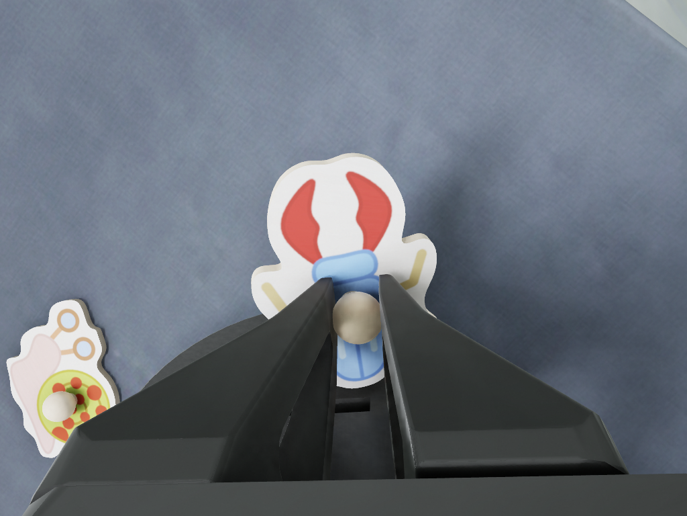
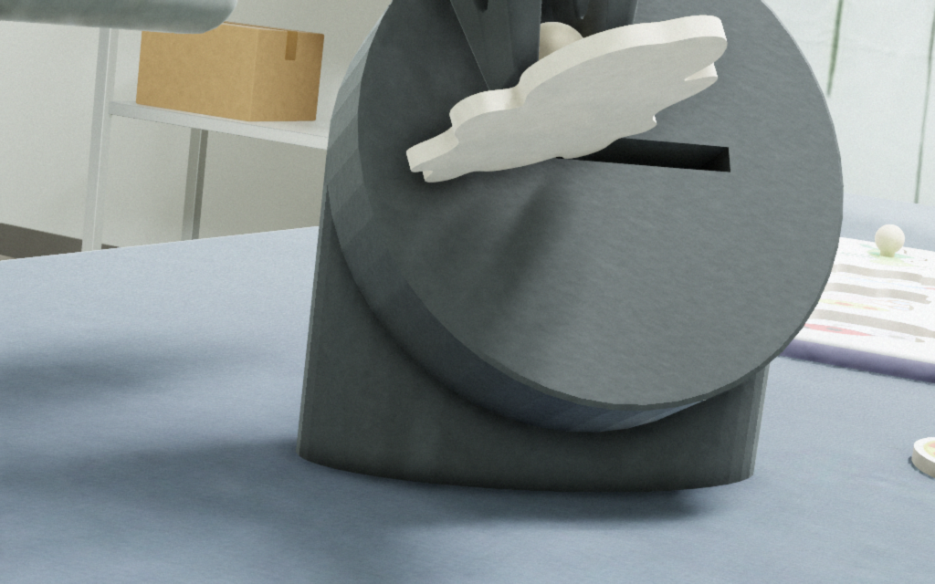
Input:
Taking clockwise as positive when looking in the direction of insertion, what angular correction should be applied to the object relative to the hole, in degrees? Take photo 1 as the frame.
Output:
14°
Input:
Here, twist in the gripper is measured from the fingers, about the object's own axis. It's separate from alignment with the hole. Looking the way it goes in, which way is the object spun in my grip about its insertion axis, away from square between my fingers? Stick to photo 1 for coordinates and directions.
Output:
Counterclockwise
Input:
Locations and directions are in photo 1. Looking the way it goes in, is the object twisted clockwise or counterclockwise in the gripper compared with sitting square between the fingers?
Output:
It's twisted counterclockwise in the gripper.
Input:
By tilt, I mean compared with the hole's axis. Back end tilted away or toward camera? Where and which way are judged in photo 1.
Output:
away
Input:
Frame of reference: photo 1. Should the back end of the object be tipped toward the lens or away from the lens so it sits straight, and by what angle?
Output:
Toward the lens, 2°
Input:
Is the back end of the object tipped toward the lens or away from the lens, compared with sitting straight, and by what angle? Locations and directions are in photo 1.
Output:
Away from the lens, 2°
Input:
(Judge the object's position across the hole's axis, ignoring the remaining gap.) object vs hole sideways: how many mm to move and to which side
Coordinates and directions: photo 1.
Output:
23.6 mm, left
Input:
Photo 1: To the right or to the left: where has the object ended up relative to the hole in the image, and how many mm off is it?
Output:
To the right, 23.6 mm
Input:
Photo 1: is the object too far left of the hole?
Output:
no
